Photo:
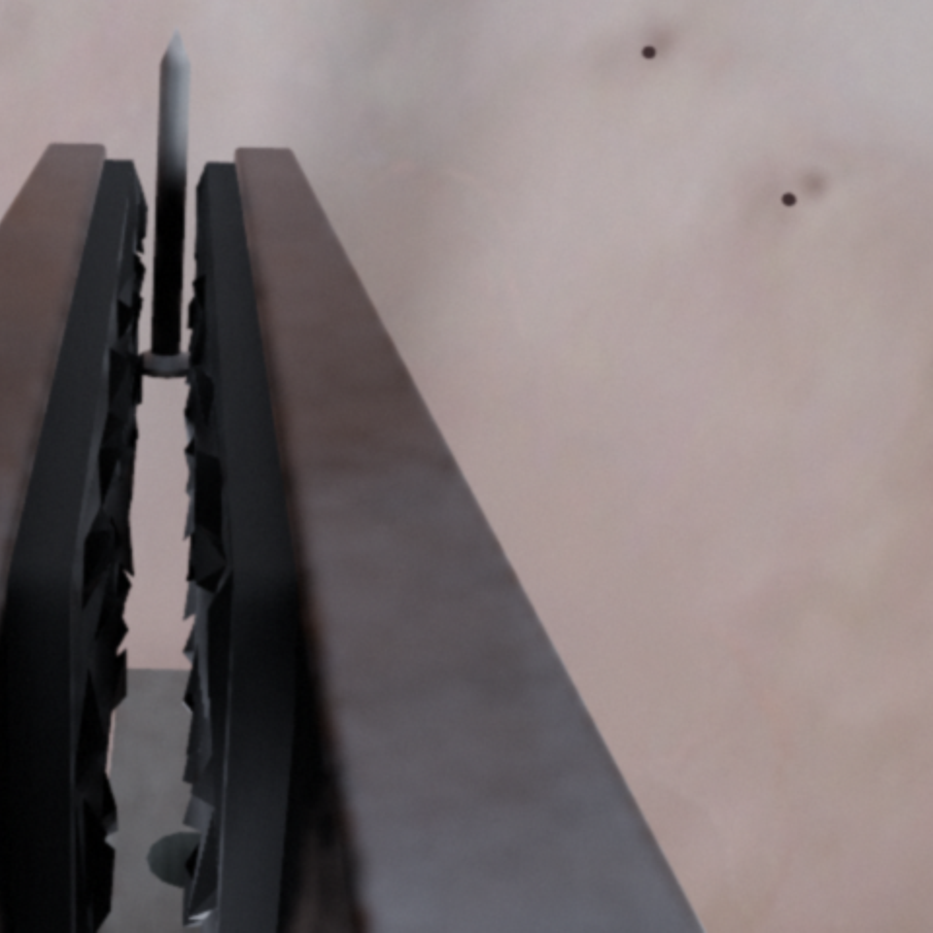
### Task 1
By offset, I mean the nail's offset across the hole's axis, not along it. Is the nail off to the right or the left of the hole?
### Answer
It's off to the left.
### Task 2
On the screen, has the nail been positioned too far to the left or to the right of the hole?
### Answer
It has been positioned too far to the left.
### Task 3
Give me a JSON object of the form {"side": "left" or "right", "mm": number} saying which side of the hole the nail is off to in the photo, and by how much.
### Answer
{"side": "left", "mm": 3}
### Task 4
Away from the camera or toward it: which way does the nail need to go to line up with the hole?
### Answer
away
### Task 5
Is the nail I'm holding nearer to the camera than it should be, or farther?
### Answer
It's nearer than it should be.
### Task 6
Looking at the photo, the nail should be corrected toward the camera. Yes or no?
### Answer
No
